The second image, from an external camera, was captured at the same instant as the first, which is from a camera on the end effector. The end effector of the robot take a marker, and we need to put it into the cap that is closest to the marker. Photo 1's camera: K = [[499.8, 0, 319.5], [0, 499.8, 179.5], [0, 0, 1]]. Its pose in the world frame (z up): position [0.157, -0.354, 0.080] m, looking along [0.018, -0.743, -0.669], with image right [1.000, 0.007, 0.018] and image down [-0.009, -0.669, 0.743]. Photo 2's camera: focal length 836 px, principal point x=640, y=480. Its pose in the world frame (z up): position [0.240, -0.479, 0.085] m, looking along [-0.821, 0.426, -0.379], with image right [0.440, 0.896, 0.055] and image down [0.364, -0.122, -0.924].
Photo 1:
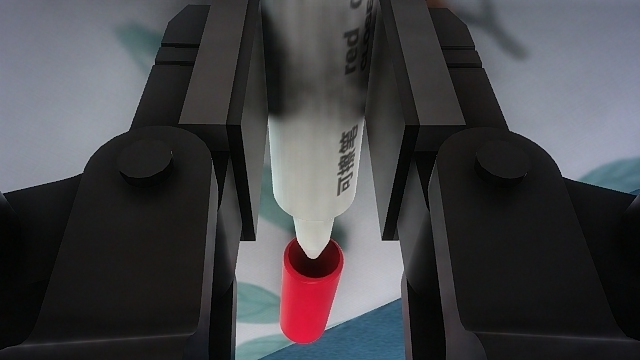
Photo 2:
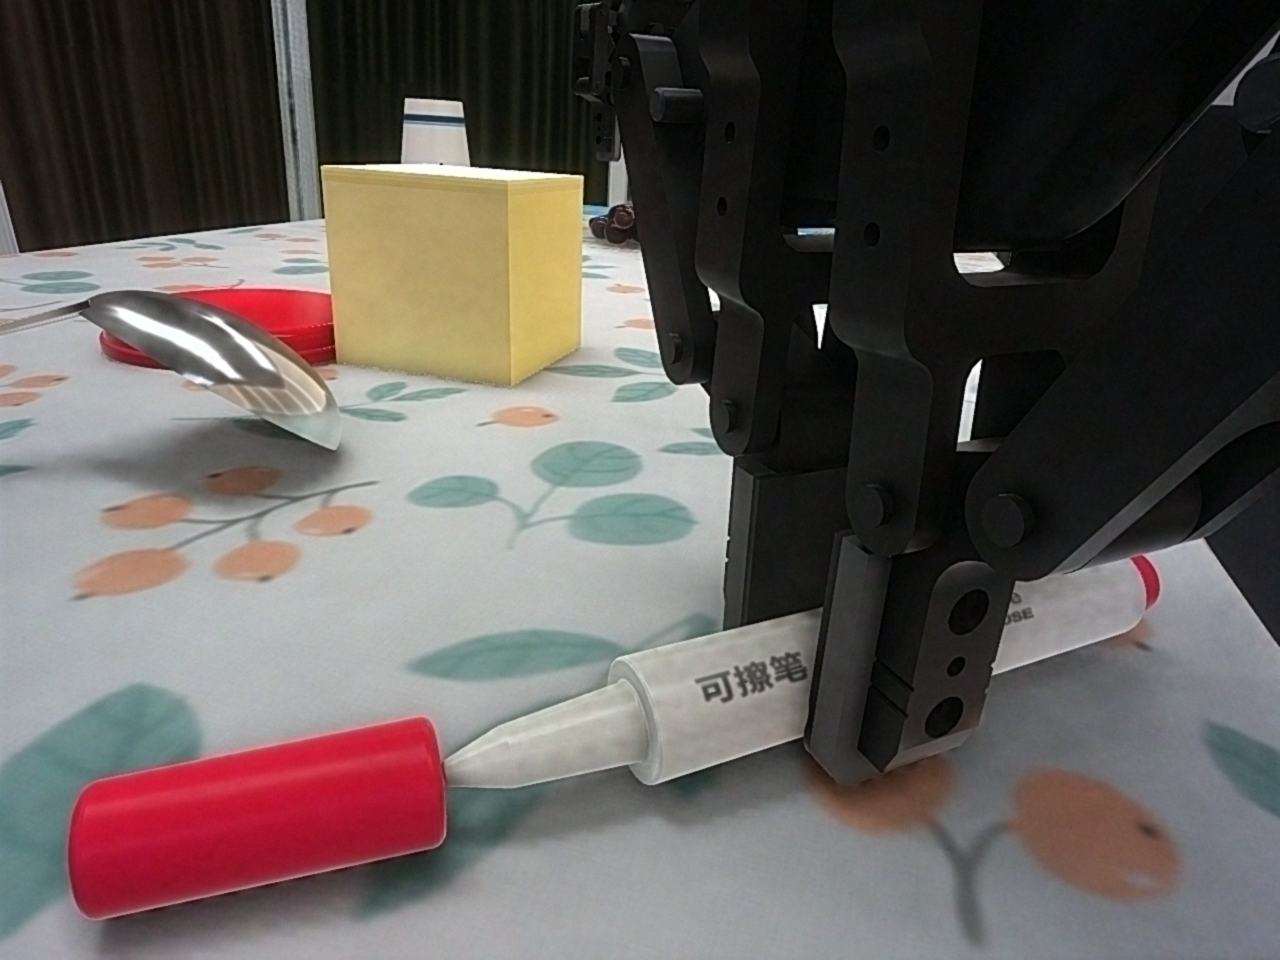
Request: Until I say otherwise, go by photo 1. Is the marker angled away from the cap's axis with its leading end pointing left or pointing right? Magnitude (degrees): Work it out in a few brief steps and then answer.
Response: Leading end at x=312, y=254
50 mm back along its center line: x=316, y=102
If it were straight, that would be at x=339, y=98
The difference has a component of 21.4 px left
At about 5.61 px/mm, that's 21.4 / 5.61 = 3.8 mm
Its rear end leans asin(3.8 / 50) = 4° that way, so its leading end points right
Answer: 4 degrees right

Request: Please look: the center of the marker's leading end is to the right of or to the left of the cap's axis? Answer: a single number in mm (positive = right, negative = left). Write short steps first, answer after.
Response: Leading end at x=312, y=254, cap at x=314, y=255
Gap along the axis ≈ 0.7 mm
Pushed straight in, it lands at x=312, y=255
Its miss has a component of 1.5 px left
Scale that way ≈ 3.93 px/mm
Offset = 1.5 / 3.93 = 0.4 mm
Answer: -0.4

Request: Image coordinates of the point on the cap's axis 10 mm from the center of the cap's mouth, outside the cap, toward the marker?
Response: x=318, y=232

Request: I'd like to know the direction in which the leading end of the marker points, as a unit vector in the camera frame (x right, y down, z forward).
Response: [-0.02, 0.65, 0.76]

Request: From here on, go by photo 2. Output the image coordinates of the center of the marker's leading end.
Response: x=443, y=774

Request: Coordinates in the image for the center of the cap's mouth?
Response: x=437, y=778

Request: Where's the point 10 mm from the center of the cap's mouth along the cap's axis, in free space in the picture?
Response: x=516, y=761

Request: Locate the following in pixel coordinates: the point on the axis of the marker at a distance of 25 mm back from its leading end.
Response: x=625, y=722

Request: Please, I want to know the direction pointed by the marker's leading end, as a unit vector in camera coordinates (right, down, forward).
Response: [-0.90, 0.14, -0.40]

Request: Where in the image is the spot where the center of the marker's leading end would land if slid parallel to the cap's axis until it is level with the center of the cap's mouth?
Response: x=437, y=775

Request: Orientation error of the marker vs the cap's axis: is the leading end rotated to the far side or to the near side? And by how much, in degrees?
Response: 2 degrees to the near side
